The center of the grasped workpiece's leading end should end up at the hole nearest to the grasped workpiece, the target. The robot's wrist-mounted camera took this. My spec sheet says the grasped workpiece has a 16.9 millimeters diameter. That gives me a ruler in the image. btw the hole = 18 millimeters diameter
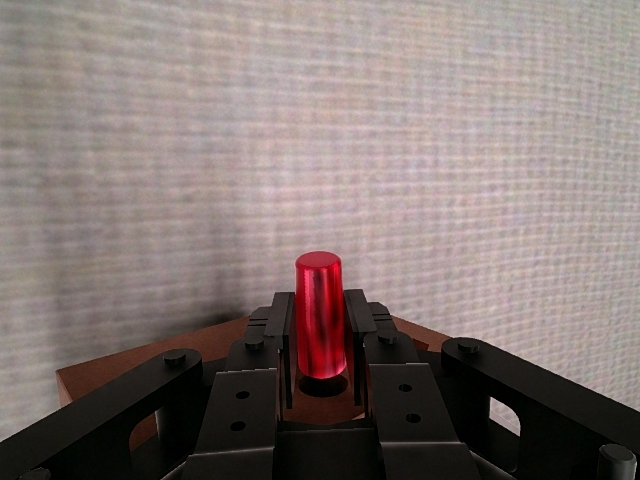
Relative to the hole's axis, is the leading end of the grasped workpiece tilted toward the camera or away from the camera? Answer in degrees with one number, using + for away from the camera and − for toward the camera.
10

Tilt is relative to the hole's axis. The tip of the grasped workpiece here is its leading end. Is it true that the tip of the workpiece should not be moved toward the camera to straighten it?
No

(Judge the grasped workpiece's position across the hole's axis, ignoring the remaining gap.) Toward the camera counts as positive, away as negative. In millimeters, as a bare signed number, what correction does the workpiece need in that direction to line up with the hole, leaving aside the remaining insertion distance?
2

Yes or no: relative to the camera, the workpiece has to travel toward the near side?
Yes
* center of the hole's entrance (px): (323, 383)
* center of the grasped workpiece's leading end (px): (322, 363)
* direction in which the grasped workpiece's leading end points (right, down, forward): [0.03, 0.93, 0.37]
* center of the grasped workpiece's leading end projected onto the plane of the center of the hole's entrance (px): (322, 380)
